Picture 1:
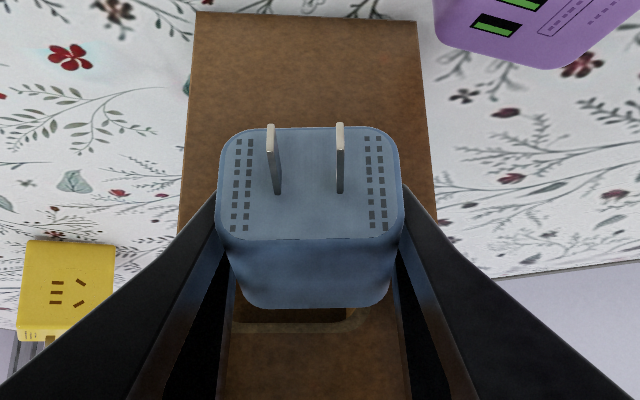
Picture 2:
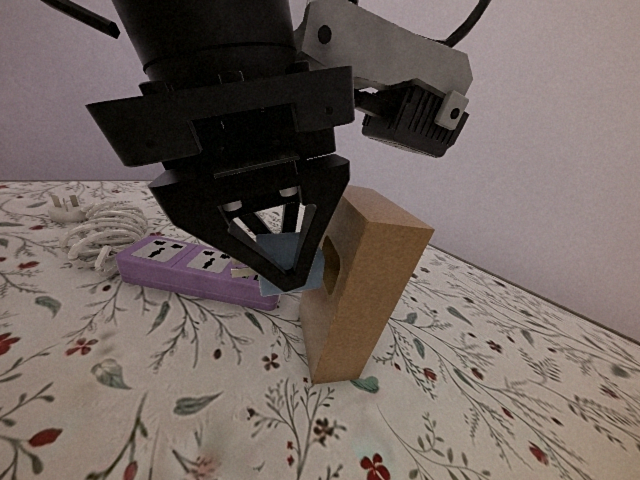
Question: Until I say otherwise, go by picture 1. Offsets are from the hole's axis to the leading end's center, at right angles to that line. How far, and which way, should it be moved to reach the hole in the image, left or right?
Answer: 7 mm left
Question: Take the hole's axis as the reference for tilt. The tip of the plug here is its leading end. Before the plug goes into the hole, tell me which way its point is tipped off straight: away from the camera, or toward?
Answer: Toward
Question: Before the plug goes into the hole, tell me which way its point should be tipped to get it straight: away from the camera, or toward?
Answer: Away
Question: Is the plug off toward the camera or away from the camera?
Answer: away from the camera
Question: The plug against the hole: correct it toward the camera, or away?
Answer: toward the camera
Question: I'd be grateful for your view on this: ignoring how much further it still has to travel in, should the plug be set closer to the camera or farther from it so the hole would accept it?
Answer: closer
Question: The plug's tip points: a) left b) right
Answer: b
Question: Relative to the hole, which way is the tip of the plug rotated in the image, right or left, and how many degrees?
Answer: Right, 7 degrees
